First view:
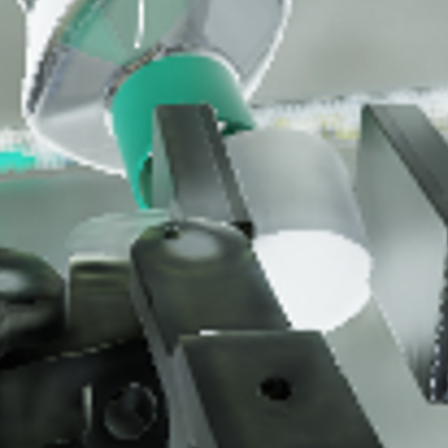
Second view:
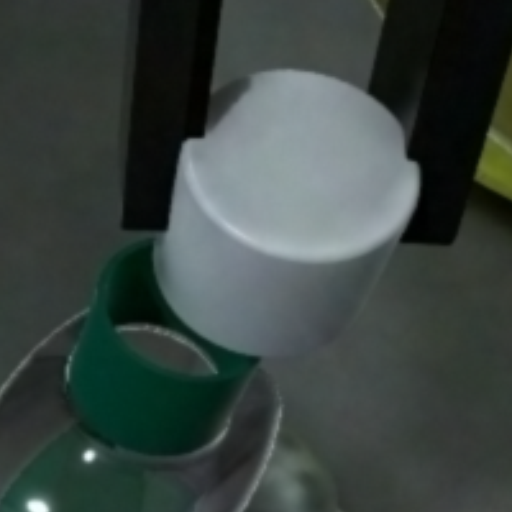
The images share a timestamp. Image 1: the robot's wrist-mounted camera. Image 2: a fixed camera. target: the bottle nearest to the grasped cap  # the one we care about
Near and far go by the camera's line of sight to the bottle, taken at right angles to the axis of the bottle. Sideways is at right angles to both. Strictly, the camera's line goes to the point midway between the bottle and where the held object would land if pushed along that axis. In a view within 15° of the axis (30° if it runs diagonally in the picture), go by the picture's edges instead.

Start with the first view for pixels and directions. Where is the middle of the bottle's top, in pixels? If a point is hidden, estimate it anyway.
(201, 174)
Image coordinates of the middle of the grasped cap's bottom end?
(260, 187)
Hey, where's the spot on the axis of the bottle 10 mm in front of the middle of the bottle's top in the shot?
(220, 222)
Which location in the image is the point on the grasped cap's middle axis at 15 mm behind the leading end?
(282, 272)
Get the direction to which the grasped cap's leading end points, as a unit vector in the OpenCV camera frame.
[-0.06, -0.68, 0.73]
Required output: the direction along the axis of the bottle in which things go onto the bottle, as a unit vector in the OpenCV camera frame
[-0.15, -0.60, 0.79]
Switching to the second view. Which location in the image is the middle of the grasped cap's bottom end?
(260, 264)
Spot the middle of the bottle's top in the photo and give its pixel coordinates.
(186, 306)
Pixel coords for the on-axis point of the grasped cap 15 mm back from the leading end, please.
(294, 178)
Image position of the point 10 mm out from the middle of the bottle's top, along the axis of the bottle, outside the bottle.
(212, 248)
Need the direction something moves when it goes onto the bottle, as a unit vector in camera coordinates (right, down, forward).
[-0.14, 0.52, 0.84]
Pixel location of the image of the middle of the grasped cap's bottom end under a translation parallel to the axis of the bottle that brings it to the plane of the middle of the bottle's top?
(242, 300)
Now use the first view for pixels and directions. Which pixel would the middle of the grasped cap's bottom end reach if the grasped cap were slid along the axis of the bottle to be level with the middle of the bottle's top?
(247, 158)
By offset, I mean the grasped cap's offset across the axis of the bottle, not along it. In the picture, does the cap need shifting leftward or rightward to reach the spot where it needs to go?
It needs shifting leftward.
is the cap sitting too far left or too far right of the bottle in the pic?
too far right
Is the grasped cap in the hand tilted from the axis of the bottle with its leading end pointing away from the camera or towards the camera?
Towards
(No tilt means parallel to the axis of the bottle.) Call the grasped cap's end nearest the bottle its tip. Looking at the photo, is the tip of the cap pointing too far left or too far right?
It's pointing too far right.
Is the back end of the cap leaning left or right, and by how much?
Left, 7°
